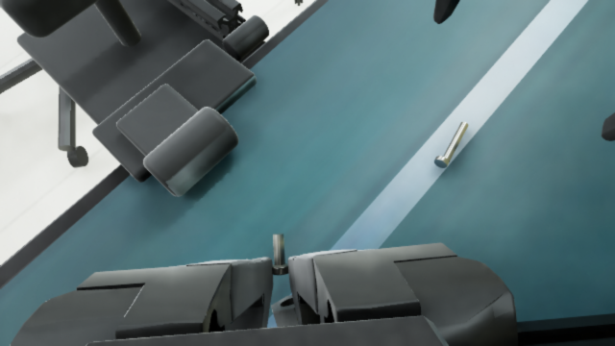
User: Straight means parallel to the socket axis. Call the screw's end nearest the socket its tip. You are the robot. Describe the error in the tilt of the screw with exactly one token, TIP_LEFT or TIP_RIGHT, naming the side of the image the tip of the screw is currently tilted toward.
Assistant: TIP_LEFT
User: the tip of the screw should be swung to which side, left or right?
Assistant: right
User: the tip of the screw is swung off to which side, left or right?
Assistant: left
